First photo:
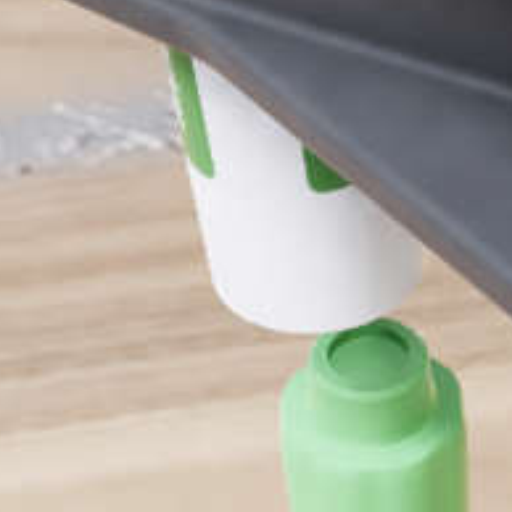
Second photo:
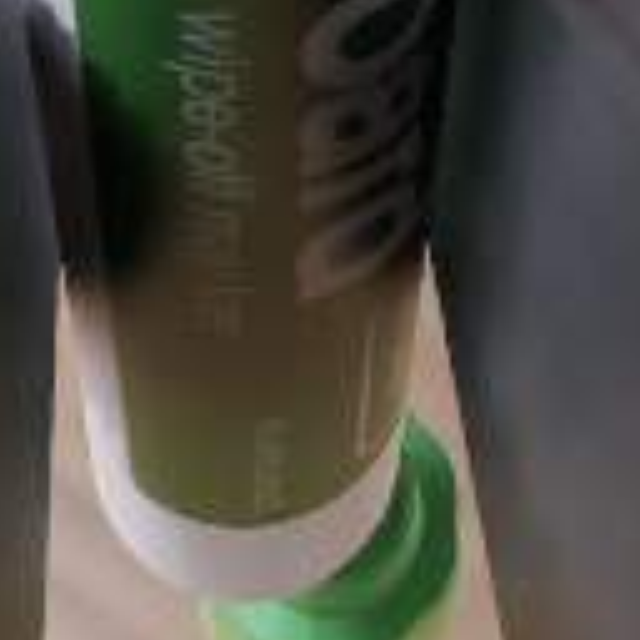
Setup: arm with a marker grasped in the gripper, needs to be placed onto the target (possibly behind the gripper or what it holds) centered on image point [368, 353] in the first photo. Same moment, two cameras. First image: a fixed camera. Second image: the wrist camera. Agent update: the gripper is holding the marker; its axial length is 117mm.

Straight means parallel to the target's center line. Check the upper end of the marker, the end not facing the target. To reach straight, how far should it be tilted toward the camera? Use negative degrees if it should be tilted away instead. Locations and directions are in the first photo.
4°
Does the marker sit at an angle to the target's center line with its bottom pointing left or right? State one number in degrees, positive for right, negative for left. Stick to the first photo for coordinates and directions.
+3
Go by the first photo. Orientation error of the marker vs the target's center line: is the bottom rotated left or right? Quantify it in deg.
Right, 3°
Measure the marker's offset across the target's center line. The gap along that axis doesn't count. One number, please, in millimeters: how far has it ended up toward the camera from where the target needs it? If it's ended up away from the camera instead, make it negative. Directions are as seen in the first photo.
+3.4 mm
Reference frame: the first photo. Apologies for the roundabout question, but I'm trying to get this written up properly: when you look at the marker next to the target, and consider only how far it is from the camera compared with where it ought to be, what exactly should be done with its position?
Move it farther from the camera
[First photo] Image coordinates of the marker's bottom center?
[321, 268]
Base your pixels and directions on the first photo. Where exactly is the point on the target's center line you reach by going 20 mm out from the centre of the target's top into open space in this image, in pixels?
[353, 180]
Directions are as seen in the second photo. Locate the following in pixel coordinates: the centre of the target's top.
[329, 491]
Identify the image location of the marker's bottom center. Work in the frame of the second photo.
[246, 439]
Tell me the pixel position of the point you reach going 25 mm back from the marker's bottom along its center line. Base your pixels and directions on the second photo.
[244, 272]
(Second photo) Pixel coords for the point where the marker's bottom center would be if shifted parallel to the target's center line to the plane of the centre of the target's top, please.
[250, 495]
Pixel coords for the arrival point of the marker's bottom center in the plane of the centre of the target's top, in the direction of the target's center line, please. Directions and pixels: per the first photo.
[333, 384]
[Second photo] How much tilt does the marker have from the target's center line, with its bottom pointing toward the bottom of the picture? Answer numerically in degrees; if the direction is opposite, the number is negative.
+5
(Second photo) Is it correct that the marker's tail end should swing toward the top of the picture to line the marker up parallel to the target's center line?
No
